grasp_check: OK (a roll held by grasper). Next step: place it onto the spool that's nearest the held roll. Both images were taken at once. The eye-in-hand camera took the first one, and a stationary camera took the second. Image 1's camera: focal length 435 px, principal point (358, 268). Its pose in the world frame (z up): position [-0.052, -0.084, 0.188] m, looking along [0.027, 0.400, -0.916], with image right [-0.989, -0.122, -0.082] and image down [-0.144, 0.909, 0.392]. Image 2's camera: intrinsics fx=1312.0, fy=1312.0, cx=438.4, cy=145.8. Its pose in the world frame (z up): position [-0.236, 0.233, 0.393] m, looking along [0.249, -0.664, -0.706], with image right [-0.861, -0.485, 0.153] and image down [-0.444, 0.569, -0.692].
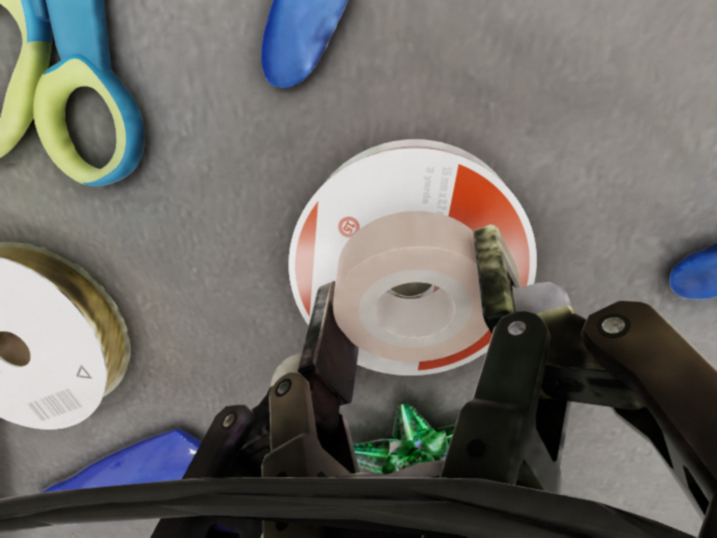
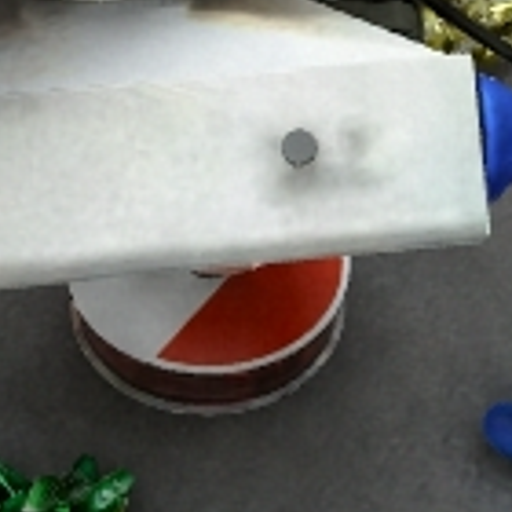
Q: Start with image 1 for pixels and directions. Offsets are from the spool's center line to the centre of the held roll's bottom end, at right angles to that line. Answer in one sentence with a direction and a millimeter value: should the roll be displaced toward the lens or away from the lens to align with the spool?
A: It should be displaced 8.8 mm away from the lens.
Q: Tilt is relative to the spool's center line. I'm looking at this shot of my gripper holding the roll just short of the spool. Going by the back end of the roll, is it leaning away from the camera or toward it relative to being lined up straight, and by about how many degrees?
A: Away from the camera, 18°
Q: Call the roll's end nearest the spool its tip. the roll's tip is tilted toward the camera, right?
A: yes
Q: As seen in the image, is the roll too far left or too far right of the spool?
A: Too far right
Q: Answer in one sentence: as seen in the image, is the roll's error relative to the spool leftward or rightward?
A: Its error is rightward.
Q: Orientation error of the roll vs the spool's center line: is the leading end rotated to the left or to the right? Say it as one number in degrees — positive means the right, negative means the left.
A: 0
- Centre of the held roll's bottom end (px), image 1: (411, 272)
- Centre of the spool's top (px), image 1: (409, 274)
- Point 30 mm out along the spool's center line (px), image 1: (411, 310)
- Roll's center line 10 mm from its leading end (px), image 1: (413, 291)
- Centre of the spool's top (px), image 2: (210, 255)
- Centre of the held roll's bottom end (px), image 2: (224, 204)
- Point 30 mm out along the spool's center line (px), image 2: (213, 198)
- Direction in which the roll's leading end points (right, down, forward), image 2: [-0.06, 0.45, 0.89]
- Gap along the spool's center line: 18.2 mm
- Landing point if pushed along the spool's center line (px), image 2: (222, 238)
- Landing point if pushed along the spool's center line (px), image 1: (410, 254)
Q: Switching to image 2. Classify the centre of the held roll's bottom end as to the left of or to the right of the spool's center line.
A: Right
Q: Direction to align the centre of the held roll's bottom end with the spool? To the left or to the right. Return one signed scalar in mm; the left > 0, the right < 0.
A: 3.9
